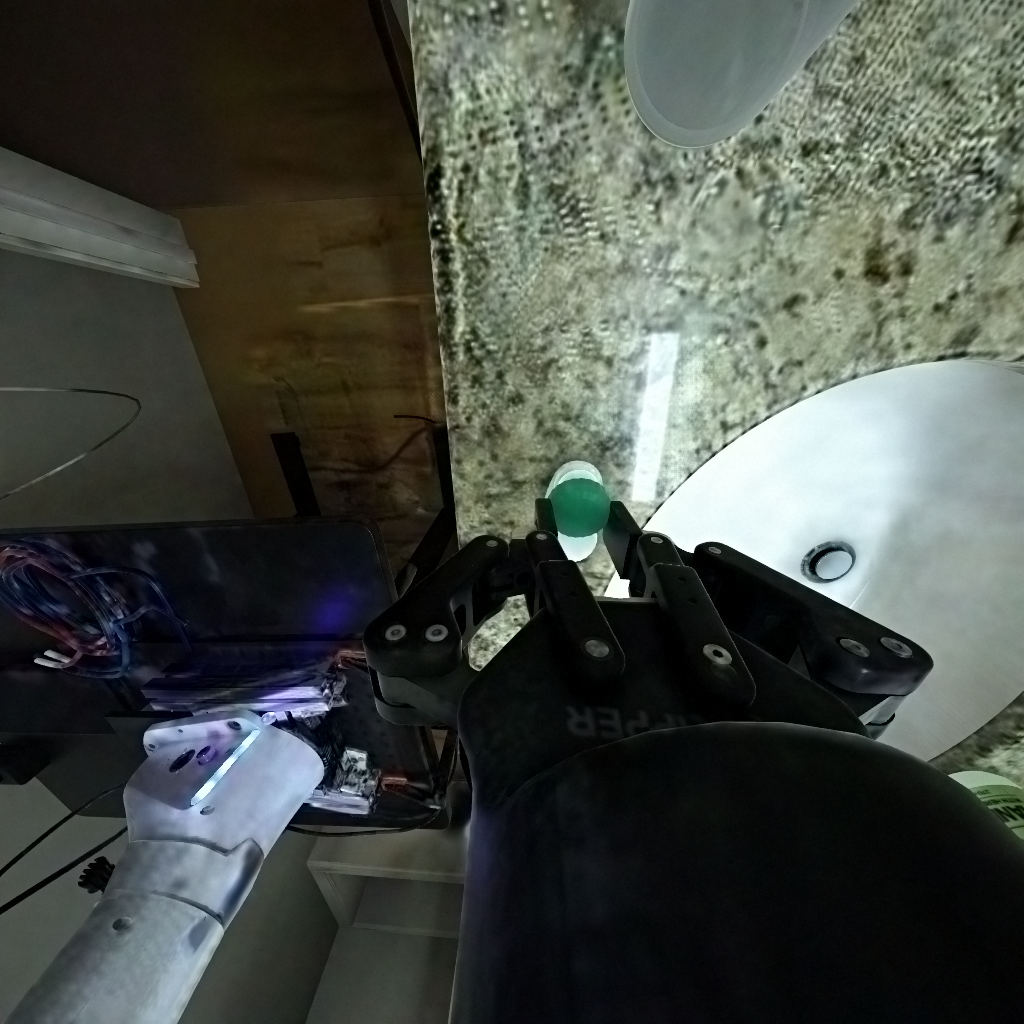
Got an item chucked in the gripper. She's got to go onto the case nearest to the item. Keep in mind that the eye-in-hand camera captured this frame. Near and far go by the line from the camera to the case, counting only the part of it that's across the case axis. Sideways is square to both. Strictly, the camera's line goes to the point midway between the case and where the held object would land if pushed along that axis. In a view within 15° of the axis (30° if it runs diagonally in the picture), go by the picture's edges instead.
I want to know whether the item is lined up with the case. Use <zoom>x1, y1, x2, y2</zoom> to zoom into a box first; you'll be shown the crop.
<zoom>530, 430, 640, 540</zoom>
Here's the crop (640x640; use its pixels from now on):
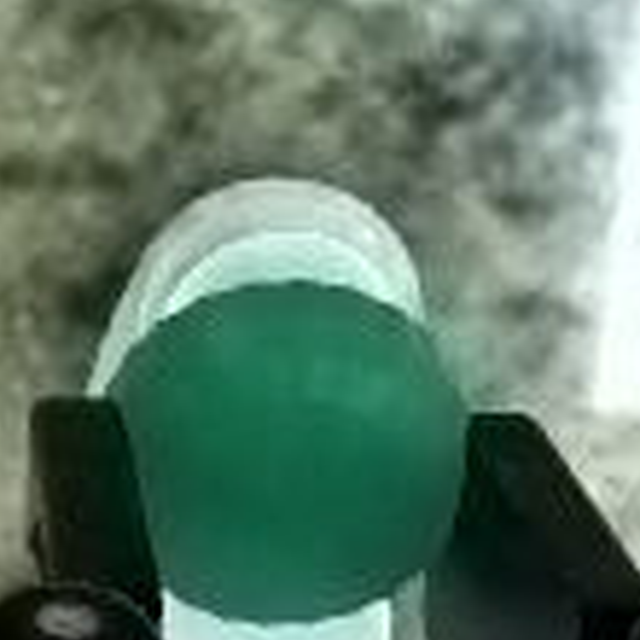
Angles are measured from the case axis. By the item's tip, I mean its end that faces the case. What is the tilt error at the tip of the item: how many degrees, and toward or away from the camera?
12.5° toward the camera
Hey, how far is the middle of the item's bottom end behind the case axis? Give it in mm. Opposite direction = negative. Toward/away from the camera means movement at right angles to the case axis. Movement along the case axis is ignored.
-2
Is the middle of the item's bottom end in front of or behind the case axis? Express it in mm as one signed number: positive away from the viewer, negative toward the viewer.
-2
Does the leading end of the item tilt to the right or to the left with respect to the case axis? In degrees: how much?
5.8 degrees right
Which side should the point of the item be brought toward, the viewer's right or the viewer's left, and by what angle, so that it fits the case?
The viewer's left, 5.8°
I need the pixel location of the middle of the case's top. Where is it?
[280, 350]
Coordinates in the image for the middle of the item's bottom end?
[278, 434]
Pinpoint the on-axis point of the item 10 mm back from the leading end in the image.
[287, 504]
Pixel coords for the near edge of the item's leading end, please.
[225, 285]
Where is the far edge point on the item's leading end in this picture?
[326, 568]
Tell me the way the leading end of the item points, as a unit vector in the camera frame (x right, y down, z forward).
[0.08, -0.60, 0.79]
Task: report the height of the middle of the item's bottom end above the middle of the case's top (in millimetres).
24
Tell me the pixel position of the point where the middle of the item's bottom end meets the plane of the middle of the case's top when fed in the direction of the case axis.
[251, 341]
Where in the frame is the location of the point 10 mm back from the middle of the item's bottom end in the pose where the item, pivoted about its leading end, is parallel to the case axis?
[292, 480]
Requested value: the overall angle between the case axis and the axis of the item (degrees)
13.8
